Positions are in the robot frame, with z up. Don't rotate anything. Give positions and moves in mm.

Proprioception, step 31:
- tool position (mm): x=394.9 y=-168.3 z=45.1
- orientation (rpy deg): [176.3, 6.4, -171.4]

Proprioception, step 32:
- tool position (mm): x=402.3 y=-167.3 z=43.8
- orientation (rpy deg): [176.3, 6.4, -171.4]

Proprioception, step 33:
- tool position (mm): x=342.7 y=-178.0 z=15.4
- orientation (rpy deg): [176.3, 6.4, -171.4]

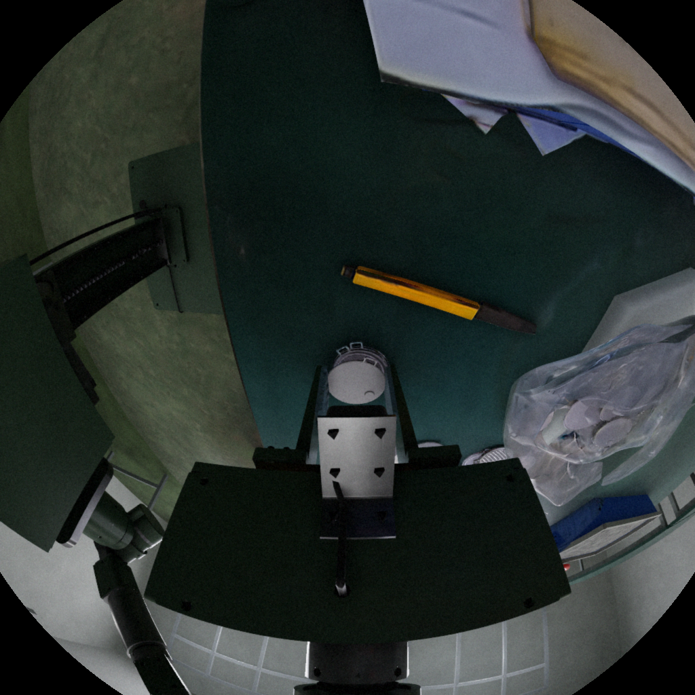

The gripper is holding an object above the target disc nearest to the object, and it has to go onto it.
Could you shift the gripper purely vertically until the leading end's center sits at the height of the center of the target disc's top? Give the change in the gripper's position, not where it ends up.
x=0.0 y=0.0 z=-11.4
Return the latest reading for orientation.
[176.3, 6.4, -171.4]
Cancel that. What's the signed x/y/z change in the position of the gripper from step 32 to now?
x=-59.6 y=-10.7 z=-28.4
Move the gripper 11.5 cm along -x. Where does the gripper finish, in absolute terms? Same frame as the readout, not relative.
x=227.7 y=-178.0 z=15.4
